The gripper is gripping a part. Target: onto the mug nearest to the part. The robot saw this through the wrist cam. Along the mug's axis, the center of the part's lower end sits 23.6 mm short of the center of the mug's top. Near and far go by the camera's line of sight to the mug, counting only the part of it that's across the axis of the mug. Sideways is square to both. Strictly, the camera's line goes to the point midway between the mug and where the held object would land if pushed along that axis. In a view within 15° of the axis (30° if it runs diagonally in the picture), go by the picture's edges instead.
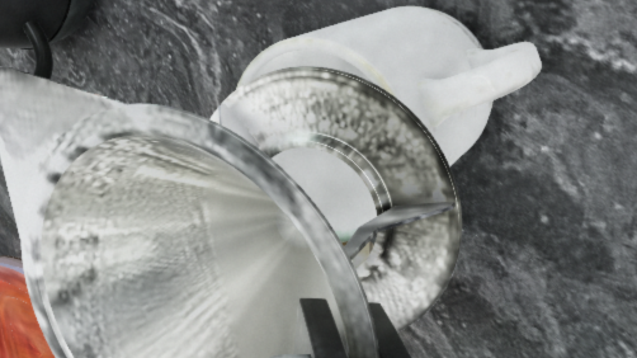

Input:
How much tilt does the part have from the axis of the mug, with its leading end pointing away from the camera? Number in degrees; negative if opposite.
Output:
9
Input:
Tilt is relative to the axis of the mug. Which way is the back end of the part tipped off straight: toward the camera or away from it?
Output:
The back end is tipped toward the camera.
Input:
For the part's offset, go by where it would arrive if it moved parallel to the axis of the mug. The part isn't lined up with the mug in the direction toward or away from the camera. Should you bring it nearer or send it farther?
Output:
Farther
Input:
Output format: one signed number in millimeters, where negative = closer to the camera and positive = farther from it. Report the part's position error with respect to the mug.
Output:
-3.8
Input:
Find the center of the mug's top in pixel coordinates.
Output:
[312, 146]
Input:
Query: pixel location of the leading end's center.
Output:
[314, 212]
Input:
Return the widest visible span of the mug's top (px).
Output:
213 px
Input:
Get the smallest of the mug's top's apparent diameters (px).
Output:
169 px
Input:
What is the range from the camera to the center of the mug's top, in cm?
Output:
25.3 cm
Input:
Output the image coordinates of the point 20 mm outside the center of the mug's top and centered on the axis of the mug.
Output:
[281, 164]
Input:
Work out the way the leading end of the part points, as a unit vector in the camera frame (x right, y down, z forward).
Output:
[0.52, -0.35, 0.78]
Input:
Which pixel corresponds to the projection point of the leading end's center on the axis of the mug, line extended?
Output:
[276, 168]
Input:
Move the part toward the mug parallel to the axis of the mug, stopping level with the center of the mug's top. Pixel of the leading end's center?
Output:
[348, 187]
